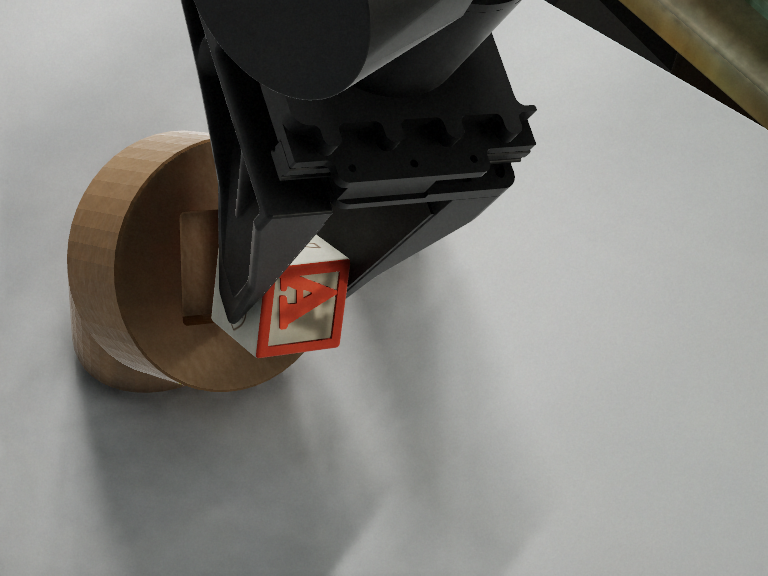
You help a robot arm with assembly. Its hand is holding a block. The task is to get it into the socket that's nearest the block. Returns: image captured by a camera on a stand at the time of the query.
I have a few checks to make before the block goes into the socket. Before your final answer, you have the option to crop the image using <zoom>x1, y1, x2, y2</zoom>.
<zoom>160, 160, 350, 350</zoom>
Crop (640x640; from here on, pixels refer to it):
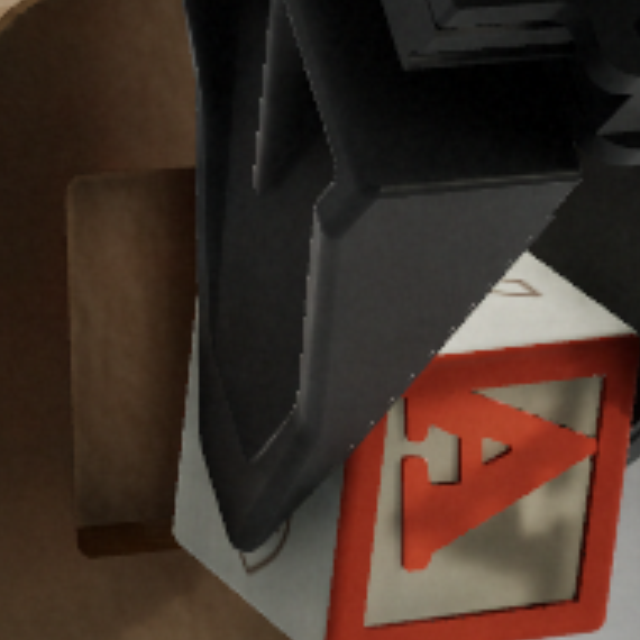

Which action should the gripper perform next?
Swing the block's tail end 16° up in the image and 4° toward the camera, pivoting on its leading end. Then slide it straight in.

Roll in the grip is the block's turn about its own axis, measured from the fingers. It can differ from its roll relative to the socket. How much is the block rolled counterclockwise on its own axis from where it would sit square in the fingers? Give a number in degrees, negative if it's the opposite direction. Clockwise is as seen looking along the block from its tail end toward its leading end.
1
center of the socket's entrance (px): [240, 353]
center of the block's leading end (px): [324, 375]
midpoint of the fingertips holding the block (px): [368, 476]
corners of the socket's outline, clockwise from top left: [65, 176], [399, 148], [409, 524], [77, 562]
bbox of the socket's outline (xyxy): [65, 148, 409, 562]
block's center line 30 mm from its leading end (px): [484, 504]
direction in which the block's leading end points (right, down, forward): [-0.52, -0.39, 0.76]
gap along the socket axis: 16 mm
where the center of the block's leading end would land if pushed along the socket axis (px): [243, 358]
